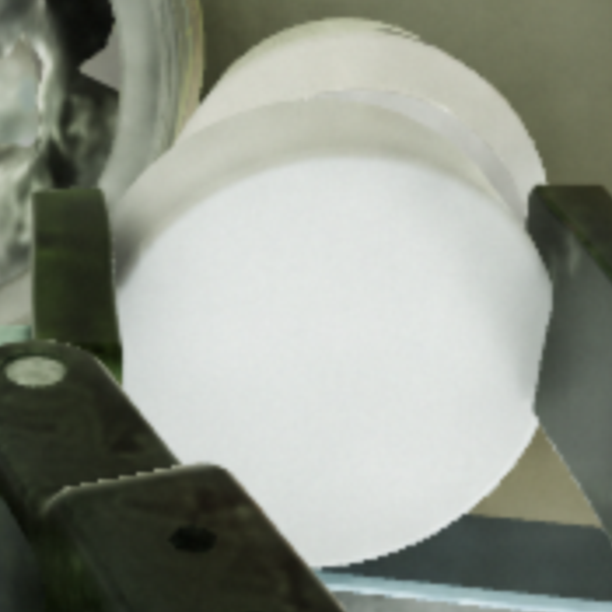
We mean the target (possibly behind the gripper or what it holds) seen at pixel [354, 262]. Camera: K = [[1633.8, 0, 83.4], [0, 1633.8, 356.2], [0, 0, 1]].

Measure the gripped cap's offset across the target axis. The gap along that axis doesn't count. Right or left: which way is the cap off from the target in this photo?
It's off to the left.
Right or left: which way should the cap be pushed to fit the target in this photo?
It should be pushed to the right.
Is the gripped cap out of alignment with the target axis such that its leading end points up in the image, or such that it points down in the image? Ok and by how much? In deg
up, 14°
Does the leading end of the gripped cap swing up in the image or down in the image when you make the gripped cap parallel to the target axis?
down
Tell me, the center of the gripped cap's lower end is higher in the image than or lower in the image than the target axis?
lower
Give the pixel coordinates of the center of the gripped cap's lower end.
(299, 308)
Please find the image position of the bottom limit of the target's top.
(347, 430)
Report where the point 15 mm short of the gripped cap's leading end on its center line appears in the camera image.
(324, 372)
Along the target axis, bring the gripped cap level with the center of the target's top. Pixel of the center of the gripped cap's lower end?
(300, 275)
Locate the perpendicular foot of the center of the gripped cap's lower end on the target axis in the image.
(359, 293)
